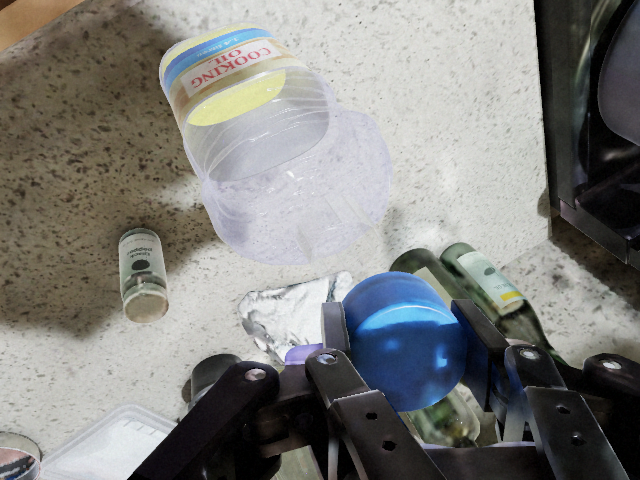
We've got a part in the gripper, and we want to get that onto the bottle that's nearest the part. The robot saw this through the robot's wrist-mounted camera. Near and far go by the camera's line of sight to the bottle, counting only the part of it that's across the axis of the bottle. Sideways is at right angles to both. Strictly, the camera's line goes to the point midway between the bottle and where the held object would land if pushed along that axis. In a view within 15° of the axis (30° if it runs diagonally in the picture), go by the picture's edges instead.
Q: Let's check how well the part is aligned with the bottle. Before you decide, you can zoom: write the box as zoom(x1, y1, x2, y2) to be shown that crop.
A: zoom(220, 130, 490, 400)
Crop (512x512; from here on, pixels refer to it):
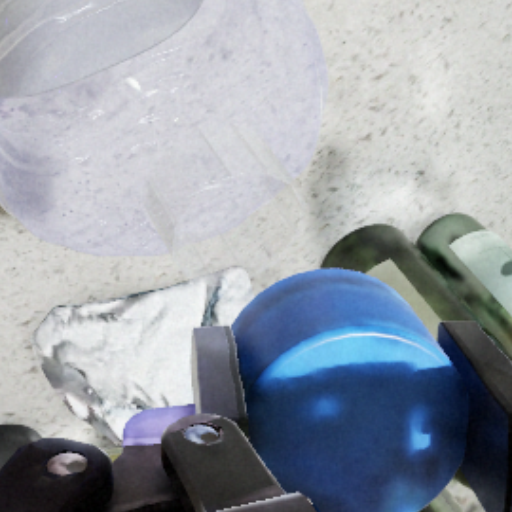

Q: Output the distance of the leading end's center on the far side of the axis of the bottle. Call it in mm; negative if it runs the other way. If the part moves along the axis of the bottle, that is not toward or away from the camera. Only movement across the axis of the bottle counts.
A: -5.6

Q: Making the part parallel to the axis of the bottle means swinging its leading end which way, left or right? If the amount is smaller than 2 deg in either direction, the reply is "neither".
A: Left

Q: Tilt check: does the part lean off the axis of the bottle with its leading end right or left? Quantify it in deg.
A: 5 deg right

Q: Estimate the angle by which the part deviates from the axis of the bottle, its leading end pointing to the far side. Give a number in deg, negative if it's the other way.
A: 25

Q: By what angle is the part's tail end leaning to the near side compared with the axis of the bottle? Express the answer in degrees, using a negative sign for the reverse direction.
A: 25

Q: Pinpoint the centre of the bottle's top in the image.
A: (240, 231)

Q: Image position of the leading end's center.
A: (321, 361)

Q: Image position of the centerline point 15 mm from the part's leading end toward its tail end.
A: (338, 402)

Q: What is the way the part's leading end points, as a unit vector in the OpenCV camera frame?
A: [-0.07, -0.33, 0.94]

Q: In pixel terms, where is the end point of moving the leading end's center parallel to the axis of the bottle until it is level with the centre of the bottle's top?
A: (228, 219)

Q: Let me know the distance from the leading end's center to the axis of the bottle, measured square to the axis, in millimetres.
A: 5.6
